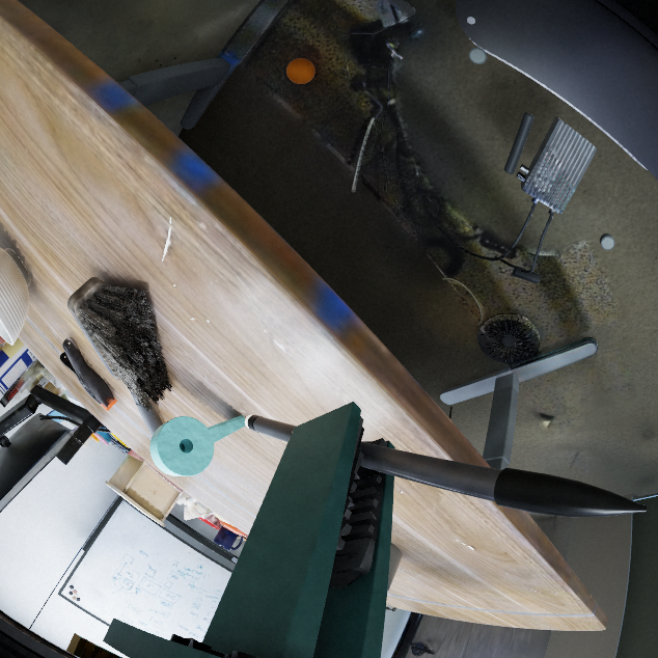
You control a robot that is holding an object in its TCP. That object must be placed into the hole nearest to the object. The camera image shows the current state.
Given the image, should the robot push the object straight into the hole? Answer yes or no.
No. Tilt the object's tail end 16° up in the image and 5° farther from the camera, pivoting on its leading end. Shift the object 2.5 mm down in the image and 1.5 mm farther from the camera. Then push it straight in.
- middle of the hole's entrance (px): (186, 446)
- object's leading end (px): (250, 421)
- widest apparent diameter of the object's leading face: 13 px
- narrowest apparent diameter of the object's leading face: 12 px
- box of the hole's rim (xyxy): [179, 438, 193, 453]
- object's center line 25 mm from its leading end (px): (276, 429)
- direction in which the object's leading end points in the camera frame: [-0.59, 0.03, 0.81]
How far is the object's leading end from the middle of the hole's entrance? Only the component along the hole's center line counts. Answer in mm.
Can't tell exactly from this far: roughly 110 to 139 mm. A closer look would settle it.
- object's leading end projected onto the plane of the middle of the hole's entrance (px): (183, 443)
